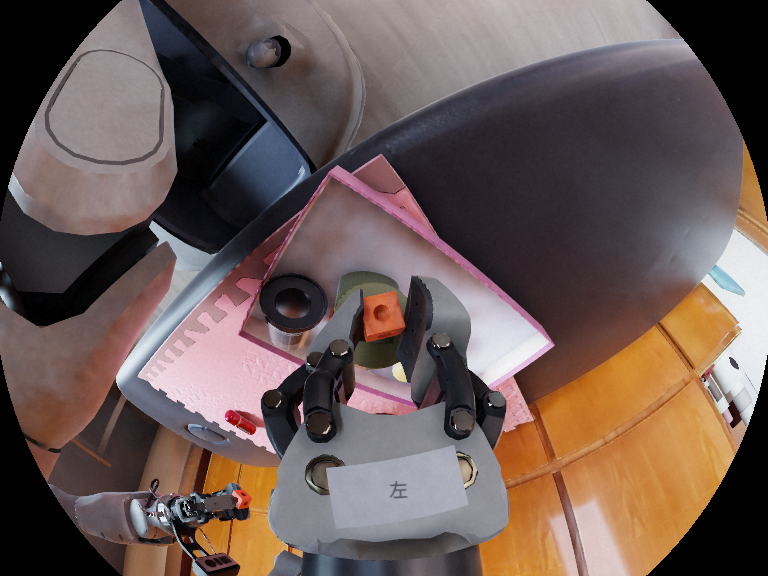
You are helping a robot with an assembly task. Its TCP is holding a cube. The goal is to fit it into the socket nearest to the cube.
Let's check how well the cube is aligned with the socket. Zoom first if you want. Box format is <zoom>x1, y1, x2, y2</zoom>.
<zoom>320, 270, 420, 370</zoom>
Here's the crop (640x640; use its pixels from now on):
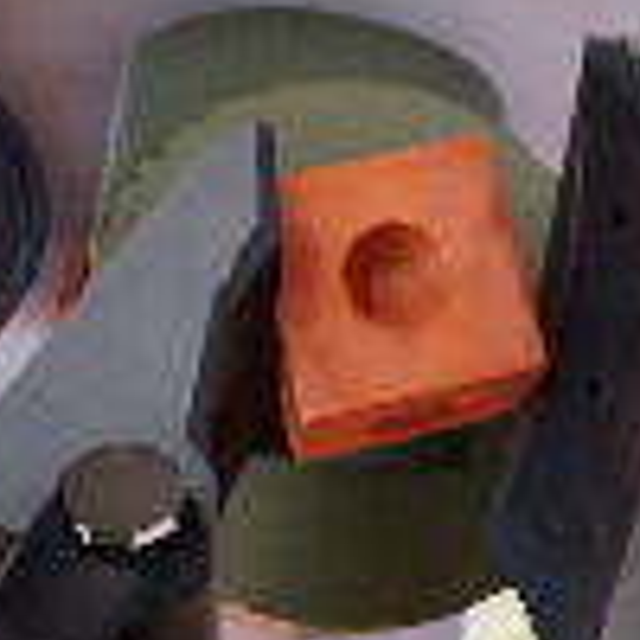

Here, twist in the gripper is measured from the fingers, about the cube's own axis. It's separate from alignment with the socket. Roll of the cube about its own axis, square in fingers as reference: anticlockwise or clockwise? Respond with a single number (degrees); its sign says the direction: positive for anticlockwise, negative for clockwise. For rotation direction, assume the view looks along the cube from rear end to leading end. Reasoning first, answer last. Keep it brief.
Across its leading end, its midline runs from (269, 356) to (483, 308)
Square in the fingers, that would run from (266, 329) to (487, 335)
So it's rolled about 15° anticlockwise
So: 15

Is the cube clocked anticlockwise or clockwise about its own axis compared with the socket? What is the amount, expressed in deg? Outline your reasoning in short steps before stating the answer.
Across its leading end, its midline runs from (269, 356) to (483, 308)
Matched to the socket, that would run from (266, 324) to (487, 339)
So it's rolled about 17° anticlockwise
So: 17° anticlockwise

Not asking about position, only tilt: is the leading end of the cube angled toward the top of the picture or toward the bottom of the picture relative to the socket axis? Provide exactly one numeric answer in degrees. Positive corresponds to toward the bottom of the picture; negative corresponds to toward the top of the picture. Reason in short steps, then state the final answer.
Leading end at (377, 332)
10 mm back along its center line: (386, 304)
If it were straight, that would be at (399, 310)
The difference has a component of 5.1 px toward the top of the picture
At about 11.71 px/mm, that's 5.1 / 11.71 = 0.4 mm
Its rear end leans asin(0.4 / 10) = 2° that way, so its leading end points toward the bottom of the picture
So: 2

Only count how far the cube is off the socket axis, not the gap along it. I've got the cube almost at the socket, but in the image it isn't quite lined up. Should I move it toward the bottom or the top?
top

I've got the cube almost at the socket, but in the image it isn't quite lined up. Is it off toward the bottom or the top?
bottom

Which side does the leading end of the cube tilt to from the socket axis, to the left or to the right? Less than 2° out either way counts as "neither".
Right

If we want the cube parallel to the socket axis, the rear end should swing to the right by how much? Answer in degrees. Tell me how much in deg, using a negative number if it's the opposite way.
6

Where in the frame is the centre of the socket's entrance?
(359, 346)

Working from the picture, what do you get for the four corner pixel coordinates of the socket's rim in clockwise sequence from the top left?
(250, 221), (478, 243), (468, 471), (233, 453)

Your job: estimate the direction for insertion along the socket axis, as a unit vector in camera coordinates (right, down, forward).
[-0.20, 0.31, 0.93]

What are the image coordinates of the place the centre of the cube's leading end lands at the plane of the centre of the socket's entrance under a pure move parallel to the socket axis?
(343, 367)
